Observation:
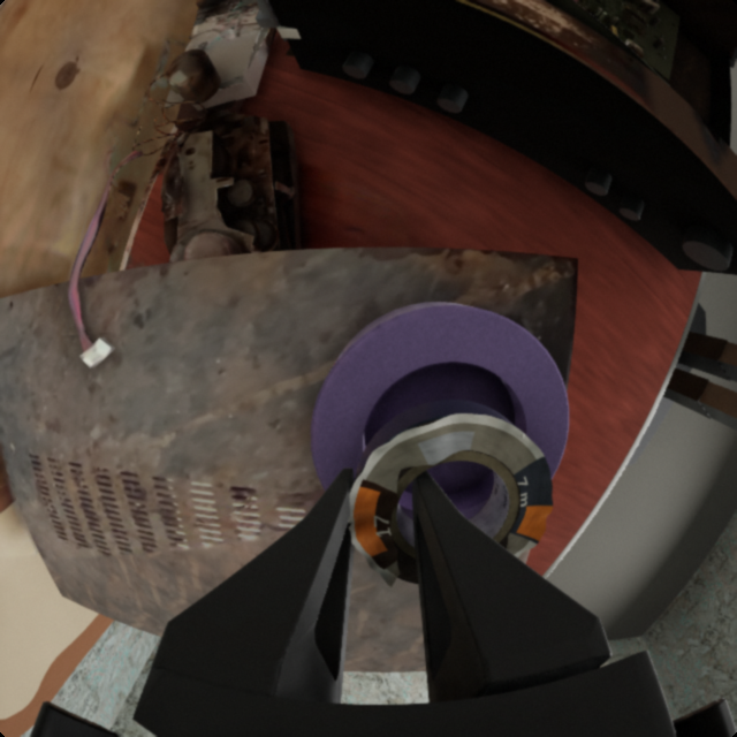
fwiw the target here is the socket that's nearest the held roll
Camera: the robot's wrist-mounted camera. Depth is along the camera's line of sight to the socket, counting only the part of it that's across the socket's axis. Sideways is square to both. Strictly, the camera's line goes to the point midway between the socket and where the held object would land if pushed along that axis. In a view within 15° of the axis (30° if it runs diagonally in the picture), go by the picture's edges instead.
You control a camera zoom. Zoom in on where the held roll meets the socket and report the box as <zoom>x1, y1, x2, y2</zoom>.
<zoom>310, 240, 670, 600</zoom>
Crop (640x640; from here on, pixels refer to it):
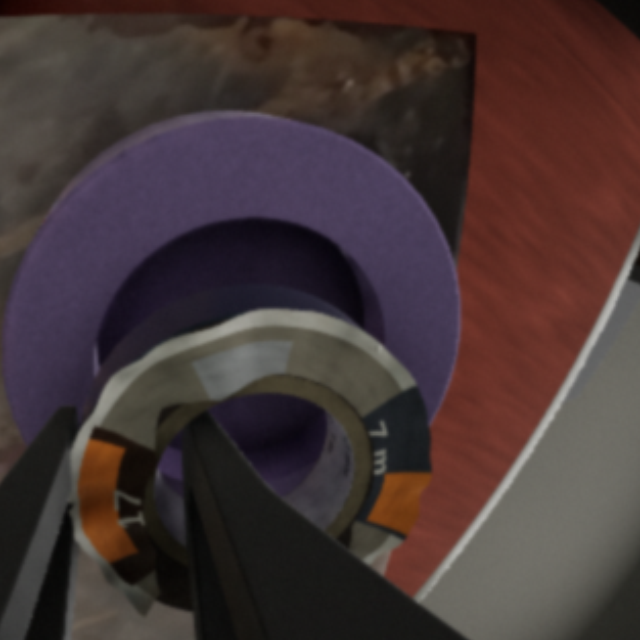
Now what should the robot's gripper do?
Tilt the held roll's rear end 4° further from the camera, pivoting on its leading end. Move the held roll 5.7 mm to the right and 6.4 mm nearer to the camera. Then slide it straight in.
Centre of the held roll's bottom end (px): (241, 437)
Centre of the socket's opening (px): (245, 365)
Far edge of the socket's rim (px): (283, 477)
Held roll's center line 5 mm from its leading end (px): (245, 450)
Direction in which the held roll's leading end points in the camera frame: [0.05, -0.15, 0.99]
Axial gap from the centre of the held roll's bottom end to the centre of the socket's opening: 15.6 mm
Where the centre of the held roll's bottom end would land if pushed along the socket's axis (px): (228, 399)
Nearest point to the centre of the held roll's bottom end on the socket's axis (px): (259, 400)
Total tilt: 4°
